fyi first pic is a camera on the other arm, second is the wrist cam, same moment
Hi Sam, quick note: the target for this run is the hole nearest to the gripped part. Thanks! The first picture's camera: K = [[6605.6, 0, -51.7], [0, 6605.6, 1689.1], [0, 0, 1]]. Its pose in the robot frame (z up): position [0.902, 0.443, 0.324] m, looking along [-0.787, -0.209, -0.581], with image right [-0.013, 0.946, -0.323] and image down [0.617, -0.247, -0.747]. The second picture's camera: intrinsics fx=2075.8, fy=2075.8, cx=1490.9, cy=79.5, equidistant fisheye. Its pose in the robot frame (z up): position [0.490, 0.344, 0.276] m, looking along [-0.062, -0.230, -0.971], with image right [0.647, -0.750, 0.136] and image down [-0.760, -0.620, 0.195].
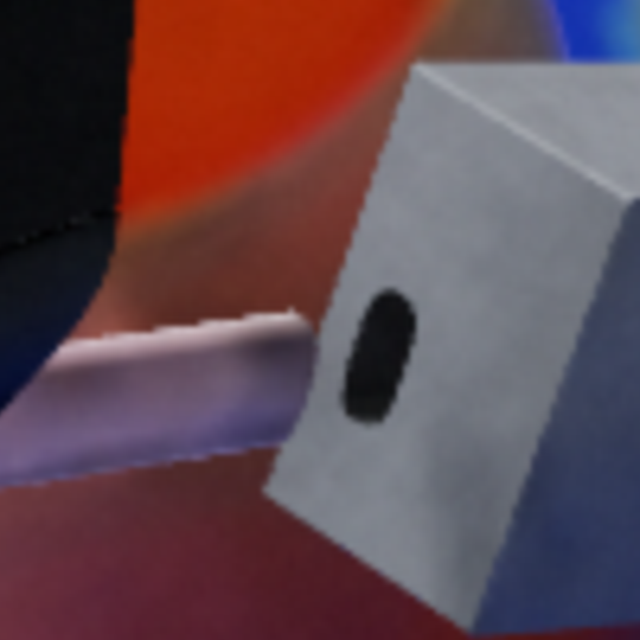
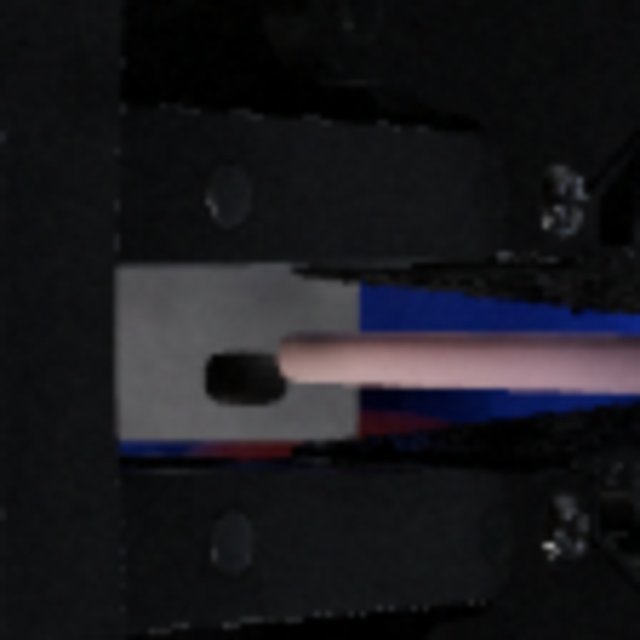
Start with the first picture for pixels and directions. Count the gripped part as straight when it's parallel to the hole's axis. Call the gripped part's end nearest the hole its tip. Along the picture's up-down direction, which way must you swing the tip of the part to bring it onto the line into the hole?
Downward

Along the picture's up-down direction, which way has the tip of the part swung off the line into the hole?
Upward

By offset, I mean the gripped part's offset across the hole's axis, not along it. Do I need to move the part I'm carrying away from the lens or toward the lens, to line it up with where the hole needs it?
I need to move it away from the lens.

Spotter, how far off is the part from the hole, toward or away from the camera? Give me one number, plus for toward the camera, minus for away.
+3 mm

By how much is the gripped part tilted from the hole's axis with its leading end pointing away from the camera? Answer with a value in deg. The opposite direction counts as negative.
0
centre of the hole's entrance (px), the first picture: [379, 358]
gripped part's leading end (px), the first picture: [296, 376]
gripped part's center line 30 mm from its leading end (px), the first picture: [64, 411]
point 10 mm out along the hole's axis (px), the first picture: [305, 362]
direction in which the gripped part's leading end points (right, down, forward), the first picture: [0.70, -0.23, 0.67]
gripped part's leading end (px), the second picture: [308, 356]
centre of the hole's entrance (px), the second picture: [246, 378]
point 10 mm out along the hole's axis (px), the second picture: [289, 383]
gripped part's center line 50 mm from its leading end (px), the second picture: [603, 362]
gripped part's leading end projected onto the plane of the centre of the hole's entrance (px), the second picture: [245, 351]
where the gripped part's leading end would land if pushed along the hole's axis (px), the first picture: [404, 371]

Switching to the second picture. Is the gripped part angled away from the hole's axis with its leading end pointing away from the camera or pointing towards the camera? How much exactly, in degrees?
towards, 3 degrees

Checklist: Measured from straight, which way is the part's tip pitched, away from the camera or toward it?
The tip is pitched 3° toward the camera.

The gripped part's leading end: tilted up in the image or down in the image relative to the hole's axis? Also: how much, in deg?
down, 2 degrees
